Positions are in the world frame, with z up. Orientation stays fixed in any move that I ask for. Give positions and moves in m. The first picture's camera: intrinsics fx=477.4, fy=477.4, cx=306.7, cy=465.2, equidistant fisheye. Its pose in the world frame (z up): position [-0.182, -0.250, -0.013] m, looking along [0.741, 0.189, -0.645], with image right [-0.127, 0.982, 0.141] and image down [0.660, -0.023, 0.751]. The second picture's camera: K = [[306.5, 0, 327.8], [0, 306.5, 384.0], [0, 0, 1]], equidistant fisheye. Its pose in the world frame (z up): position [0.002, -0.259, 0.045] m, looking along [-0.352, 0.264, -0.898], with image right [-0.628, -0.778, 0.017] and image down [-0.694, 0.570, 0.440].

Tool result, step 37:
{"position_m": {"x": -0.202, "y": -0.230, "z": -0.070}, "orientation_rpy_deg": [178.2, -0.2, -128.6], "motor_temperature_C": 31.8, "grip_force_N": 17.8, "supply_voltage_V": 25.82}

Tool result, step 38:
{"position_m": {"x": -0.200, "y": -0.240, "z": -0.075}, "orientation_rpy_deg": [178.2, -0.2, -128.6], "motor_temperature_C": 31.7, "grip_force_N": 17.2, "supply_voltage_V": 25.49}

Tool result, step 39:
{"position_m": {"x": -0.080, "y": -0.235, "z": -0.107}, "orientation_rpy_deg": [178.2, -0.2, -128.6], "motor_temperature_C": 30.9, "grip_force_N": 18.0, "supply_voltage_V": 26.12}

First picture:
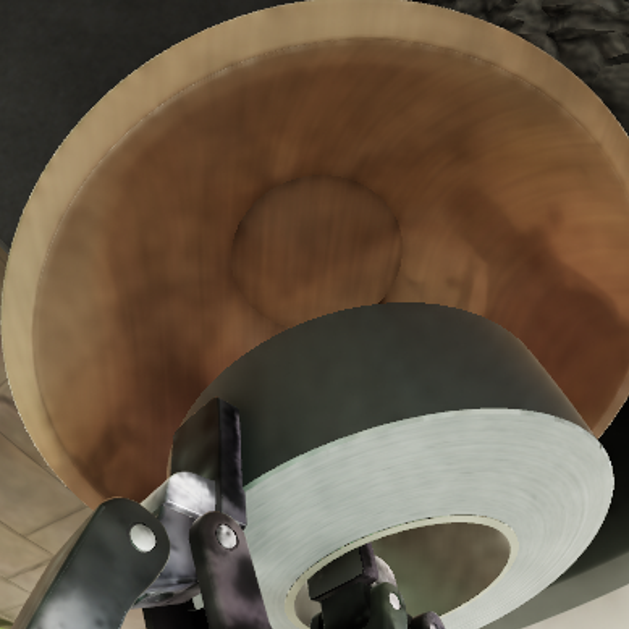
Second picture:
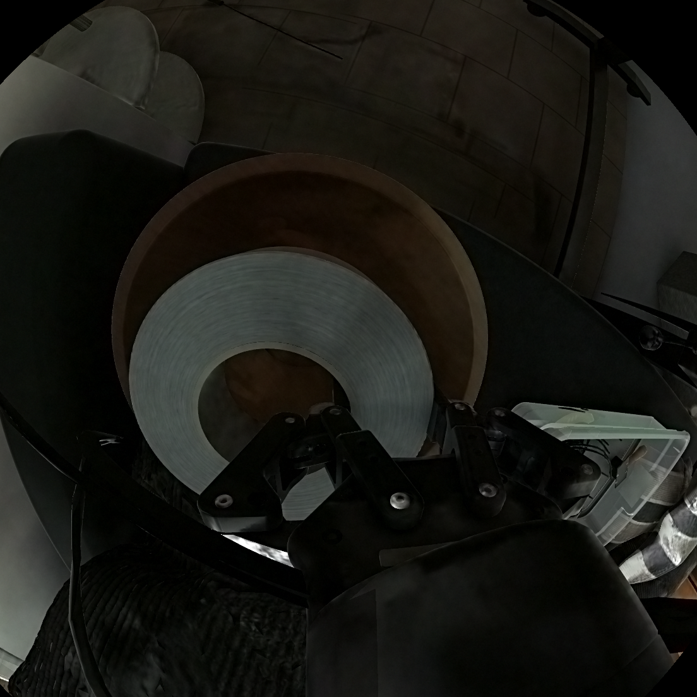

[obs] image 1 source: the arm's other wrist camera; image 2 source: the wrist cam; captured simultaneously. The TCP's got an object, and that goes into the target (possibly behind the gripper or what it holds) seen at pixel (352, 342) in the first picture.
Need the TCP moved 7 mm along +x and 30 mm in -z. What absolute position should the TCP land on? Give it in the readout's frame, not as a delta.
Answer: {"x": -0.073, "y": -0.235, "z": -0.137}
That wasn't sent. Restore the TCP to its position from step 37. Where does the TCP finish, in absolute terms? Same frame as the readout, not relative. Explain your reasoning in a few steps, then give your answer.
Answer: Now at {"x": -0.080, "y": -0.235, "z": -0.107}
Move by {"x": -0.122, "y": 0.005, "z": 0.037}
x: -0.080 - 0.122 = -0.202
y: -0.235 + 0.005 = -0.230
z: -0.107 + 0.037 = -0.070
Answer: {"x": -0.202, "y": -0.230, "z": -0.070}
